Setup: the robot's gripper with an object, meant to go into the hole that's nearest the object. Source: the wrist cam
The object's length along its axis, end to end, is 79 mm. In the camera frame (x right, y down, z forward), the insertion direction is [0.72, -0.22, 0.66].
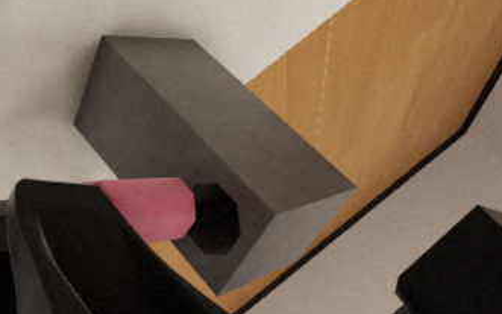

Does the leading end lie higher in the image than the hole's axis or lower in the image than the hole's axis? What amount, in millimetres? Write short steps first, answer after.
Leading end at (173, 207), hole at (210, 219)
Gap along the axis ≈ 12.0 mm
Pushed straight in, it lands at (198, 201)
Its miss has a component of 20.8 px up in the image
Scale that way ≈ 2.99 px/mm
Offset = 20.8 / 2.99 = 7.0 mm
Final answer: 7.0 mm higher
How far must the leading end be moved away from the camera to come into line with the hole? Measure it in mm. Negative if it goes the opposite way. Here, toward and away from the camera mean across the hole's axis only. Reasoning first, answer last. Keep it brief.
Leading end at (173, 207), hole at (210, 219)
Gap along the axis ≈ 12.0 mm
Pushed straight in, it lands at (198, 201)
Its miss has a component of 6.0 px away from the camera
Scale that way ≈ 2.17 px/mm
Offset = 6.0 / 2.17 = 2.8 mm
Final answer: -2.8
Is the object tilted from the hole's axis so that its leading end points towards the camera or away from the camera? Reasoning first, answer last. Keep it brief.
If it were straight, the object would be seen about 47° from end-on
It's seen about 41° from end-on
Its tail end leans 47 - 41 = 6° towards the camera, so its leading end points away from the camera
Final answer: away
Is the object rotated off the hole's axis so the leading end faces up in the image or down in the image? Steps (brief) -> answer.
Leading end at (173, 207)
20 mm back along its center line: (128, 212)
If it were straight, that would be at (125, 220)
The difference has a component of 6.6 px up in the image
At about 3.41 px/mm, that's 6.6 / 3.41 = 1.9 mm
Its tail end leans asin(1.9 / 20) = 5° that way, so its leading end points down in the image
Final answer: down
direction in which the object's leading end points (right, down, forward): [0.66, -0.11, 0.74]
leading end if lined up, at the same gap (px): (185, 227)
